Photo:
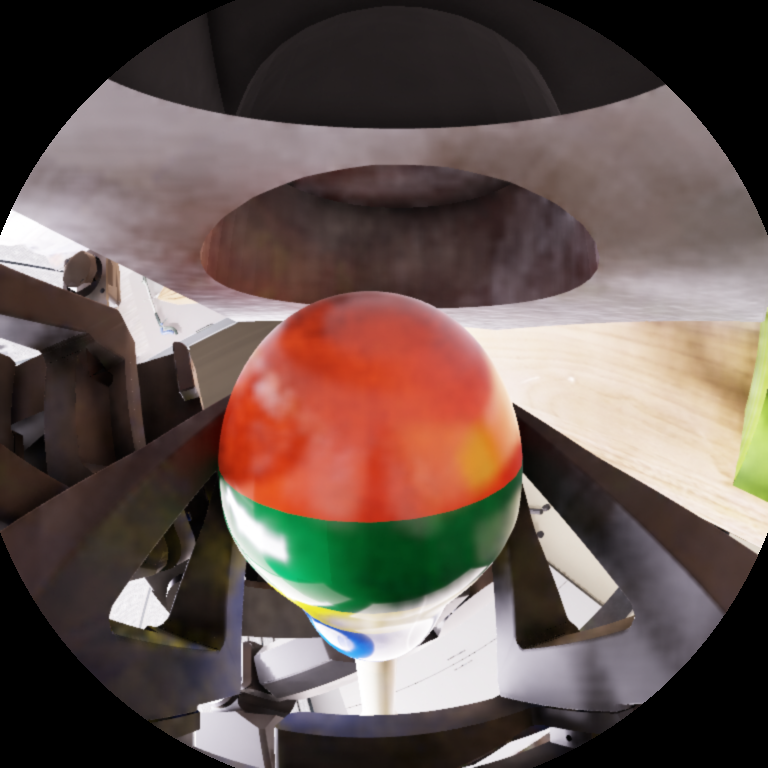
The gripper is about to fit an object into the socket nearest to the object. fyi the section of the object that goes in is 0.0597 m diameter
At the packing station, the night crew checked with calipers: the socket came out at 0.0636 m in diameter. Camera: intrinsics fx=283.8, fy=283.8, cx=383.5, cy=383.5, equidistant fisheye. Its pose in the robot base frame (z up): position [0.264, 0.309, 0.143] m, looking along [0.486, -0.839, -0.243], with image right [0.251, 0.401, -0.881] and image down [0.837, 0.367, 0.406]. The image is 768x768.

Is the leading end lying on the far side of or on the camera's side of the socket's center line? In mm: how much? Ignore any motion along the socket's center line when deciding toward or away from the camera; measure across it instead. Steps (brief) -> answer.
Leading end at (369,296), socket at (399,279)
Gap along the axis ≈ 1.4 mm
Pushed straight in, it lands at (369,289)
Its miss has a component of 9.6 px away from the camera
Scale that way ≈ 1.28 px/mm
Offset = 9.6 / 1.28 = 7.5 mm
Answer: far side, 7.5 mm
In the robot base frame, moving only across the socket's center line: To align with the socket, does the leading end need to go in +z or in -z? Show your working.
Move right ≈ 5.4 mm, along [0.26, 0.40, -0.88]
Move away from the camera ≈ -7.5 mm, along [0.39, -0.88, -0.28]
z: 5.4 × -0.88 + -7.5 × -0.28 = -2.7 mm
Answer: -z
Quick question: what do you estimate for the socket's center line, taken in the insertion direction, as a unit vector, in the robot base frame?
[-0.88, -0.27, -0.39]
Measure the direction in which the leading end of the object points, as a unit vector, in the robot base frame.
[-0.87, -0.30, -0.38]
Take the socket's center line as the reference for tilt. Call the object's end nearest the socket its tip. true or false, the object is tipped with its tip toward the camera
false
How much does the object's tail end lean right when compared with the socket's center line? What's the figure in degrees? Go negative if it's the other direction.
1
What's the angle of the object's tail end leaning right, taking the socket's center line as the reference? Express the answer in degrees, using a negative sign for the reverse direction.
1
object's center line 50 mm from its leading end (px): (371,529)
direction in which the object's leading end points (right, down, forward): [0.00, -1.00, -0.08]
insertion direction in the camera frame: [0.01, -0.99, -0.11]
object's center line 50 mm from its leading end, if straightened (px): (369,525)
